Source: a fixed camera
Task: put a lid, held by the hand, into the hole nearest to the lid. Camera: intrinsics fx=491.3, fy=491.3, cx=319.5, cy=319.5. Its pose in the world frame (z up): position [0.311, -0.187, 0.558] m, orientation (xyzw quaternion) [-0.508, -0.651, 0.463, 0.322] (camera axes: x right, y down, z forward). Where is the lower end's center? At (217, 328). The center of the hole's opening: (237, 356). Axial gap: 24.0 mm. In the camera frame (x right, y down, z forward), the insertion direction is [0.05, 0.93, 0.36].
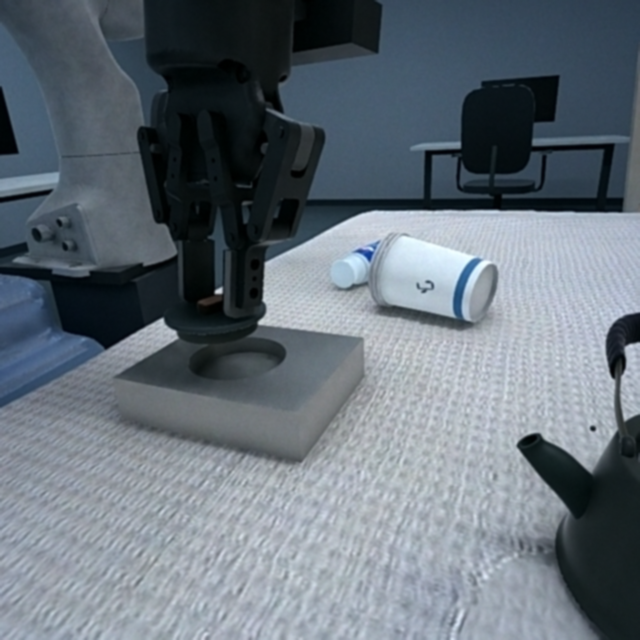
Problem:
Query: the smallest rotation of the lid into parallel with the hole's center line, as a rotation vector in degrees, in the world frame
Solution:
[1, 0, 0]

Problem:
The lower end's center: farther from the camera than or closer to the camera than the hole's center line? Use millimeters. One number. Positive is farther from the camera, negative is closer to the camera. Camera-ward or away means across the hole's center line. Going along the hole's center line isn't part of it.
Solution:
-7.1

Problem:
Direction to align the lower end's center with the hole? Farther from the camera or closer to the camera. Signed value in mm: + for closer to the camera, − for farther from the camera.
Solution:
-7.1

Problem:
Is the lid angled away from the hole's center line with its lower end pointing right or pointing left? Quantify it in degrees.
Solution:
Left, 1°

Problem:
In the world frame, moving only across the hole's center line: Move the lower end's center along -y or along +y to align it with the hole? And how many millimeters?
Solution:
+y, 5.2 mm

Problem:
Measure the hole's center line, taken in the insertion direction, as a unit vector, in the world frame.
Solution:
[0.00, 0.00, -1.00]

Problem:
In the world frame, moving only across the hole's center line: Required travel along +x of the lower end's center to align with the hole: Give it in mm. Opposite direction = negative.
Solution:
-11.0

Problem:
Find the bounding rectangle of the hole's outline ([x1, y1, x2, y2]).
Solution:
[188, 337, 286, 380]

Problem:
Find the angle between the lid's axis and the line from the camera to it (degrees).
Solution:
69°

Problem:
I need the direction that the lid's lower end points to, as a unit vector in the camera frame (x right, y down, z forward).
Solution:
[0.03, 0.93, 0.36]

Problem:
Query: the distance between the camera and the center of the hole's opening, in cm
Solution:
32.3 cm

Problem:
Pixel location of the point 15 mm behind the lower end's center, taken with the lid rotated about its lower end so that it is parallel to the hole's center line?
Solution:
(214, 305)

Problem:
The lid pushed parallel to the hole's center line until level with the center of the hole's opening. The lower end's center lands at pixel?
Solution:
(222, 363)

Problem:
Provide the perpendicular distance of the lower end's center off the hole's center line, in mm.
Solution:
12.2 mm
